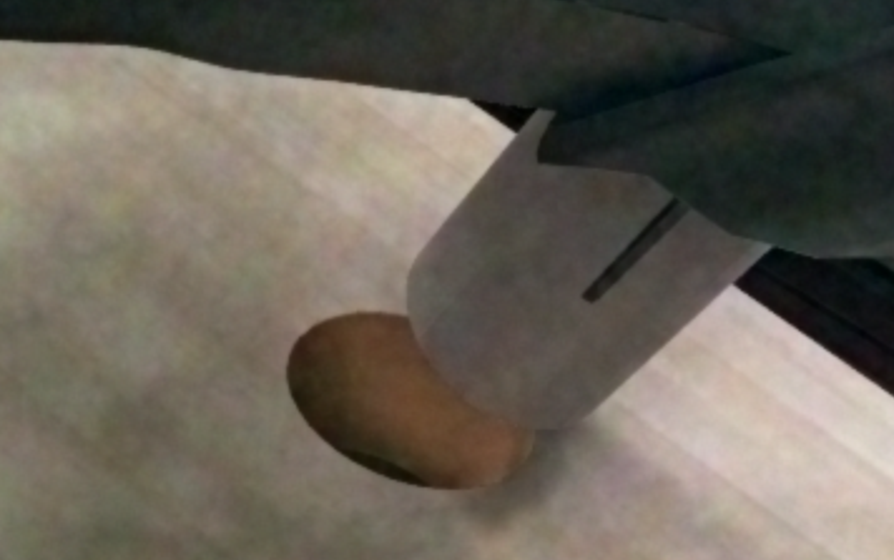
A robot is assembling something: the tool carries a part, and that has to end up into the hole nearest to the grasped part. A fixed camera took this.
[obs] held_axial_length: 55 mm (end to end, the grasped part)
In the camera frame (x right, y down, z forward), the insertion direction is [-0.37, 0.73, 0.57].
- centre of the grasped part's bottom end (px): (506, 331)
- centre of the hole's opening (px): (412, 397)
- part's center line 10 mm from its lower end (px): (591, 242)
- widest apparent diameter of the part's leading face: 236 px
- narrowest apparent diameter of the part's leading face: 161 px
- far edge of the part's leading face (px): (541, 258)
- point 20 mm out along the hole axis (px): (515, 148)
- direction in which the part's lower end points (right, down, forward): [-0.56, 0.52, 0.64]
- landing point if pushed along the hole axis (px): (473, 410)
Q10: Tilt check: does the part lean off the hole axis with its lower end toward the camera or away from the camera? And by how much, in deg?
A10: away, 9°
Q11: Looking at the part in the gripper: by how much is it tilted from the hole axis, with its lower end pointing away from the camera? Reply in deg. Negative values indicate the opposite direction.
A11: +9
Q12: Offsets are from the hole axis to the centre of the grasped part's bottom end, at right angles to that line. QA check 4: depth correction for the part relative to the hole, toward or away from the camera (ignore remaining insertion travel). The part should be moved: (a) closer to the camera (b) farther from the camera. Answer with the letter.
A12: a
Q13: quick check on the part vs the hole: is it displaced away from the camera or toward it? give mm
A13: away from the camera, 1.2 mm
